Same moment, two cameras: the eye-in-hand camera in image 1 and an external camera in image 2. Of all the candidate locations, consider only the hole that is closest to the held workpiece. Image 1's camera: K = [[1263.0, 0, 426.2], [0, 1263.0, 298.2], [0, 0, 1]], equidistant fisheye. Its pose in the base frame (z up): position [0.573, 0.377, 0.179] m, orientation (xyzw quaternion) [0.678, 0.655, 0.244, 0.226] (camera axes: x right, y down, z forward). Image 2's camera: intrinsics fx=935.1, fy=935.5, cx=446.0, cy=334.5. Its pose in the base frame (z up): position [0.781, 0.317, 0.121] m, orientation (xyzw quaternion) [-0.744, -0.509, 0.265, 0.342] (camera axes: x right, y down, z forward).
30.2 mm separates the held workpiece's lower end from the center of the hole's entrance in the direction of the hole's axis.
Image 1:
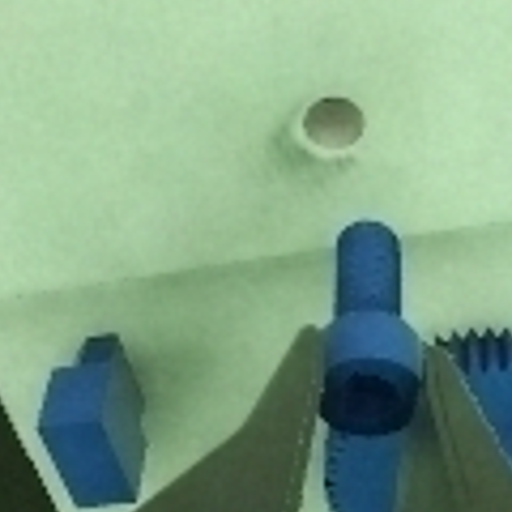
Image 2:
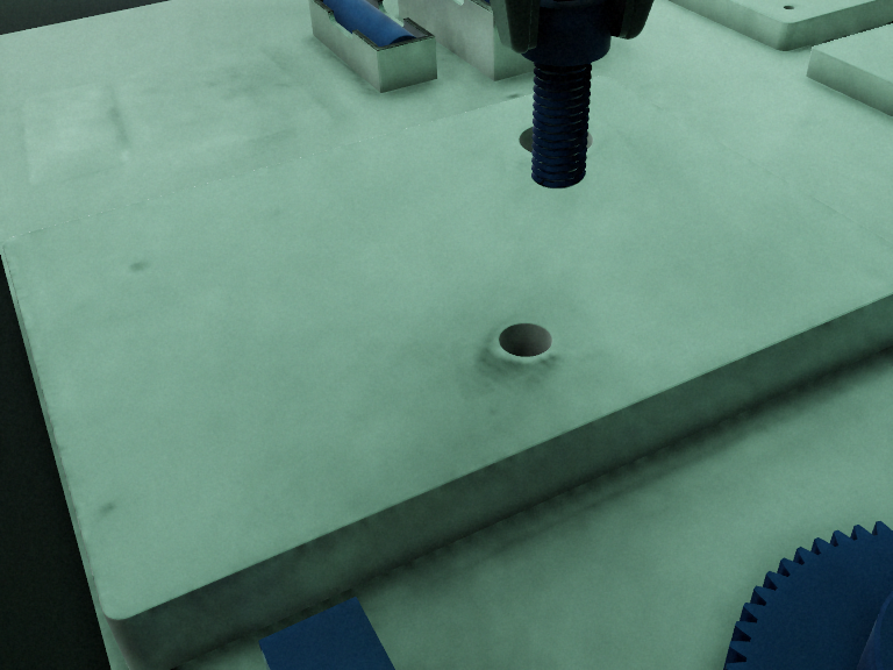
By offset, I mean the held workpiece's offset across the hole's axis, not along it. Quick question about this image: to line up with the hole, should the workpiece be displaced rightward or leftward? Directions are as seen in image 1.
It should be displaced leftward.
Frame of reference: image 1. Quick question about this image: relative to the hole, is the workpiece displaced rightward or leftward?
It's displaced rightward.
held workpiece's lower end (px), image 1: (368, 245)
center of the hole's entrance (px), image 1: (334, 124)
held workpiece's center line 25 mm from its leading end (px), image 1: (368, 380)
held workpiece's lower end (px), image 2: (558, 176)
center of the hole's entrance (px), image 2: (525, 339)
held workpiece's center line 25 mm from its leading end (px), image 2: (564, 13)
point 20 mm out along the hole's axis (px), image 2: (526, 240)
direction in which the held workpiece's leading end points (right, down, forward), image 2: [0.04, 0.77, 0.63]
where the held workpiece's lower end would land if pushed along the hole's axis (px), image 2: (553, 332)
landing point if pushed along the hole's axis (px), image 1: (368, 123)
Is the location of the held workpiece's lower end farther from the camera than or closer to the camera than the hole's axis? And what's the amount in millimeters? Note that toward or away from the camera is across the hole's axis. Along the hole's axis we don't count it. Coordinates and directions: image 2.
farther, 2 mm
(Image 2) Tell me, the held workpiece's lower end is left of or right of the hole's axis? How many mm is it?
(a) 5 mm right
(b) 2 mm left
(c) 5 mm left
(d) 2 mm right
a
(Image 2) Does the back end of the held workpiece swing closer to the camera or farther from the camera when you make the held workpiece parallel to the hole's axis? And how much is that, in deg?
farther, 1°
